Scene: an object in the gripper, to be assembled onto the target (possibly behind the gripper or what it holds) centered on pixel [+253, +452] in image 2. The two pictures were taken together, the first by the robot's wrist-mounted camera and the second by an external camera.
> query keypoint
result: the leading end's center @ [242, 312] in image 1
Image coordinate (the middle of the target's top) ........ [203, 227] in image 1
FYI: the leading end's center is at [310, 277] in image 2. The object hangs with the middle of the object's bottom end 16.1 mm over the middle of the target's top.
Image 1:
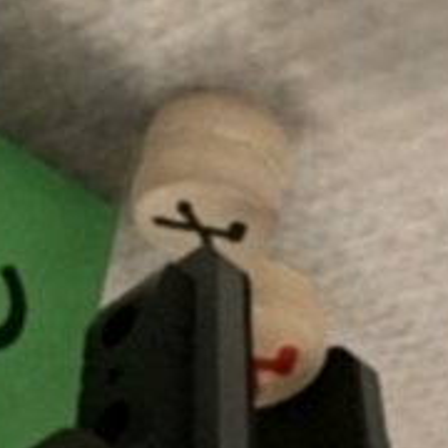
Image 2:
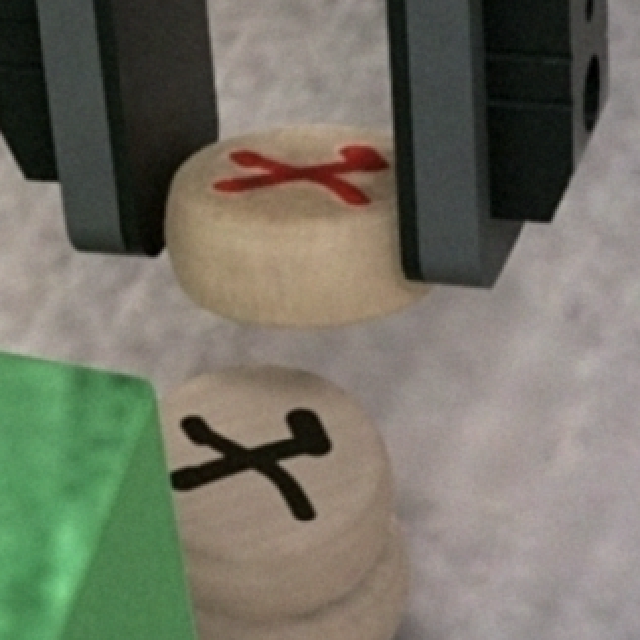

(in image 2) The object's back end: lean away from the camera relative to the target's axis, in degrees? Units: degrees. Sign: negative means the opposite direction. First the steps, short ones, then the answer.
If it were straight, the object would be seen about 46° from end-on
It's seen about 66° from end-on
Its back end leans 66 - 46 = 20° away from the camera, so its leading end points toward the camera
Answer: 20

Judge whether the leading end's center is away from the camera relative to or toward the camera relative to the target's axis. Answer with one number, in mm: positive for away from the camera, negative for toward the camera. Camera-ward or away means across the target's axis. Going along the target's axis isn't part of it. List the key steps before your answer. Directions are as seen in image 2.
Image 2: leading end at [310, 277], target at [253, 452]
Image 1: leading end at [242, 312], target at [203, 227]
Let g be the gap along the axis, d the offset away from image 2's camera, and s the offset to the right in image 2
s ≈ 6.3 mm
In image 2 it looks 14.7 mm out along the axis: 0.67 g + 0.74 d - 0.01 s = 14.7
In image 1 it looks 12.1 mm out along the axis: 0.84 g - 0.51 d + 0.2 s = 12.1
Solving: g = 16.1 mm, d = 5.3 mm
Answer: 5.3

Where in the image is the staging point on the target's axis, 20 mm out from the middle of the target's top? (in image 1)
[188, 335]

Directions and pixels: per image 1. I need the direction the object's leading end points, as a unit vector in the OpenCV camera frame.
[-0.07, -0.71, 0.70]

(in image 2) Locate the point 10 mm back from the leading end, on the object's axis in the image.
[305, 171]

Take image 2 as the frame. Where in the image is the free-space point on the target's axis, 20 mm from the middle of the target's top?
[238, 294]

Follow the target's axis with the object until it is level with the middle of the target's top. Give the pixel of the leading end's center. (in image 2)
[319, 404]

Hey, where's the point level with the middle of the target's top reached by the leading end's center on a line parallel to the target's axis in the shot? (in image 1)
[252, 225]

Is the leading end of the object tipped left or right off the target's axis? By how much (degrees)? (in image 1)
left, 9 degrees
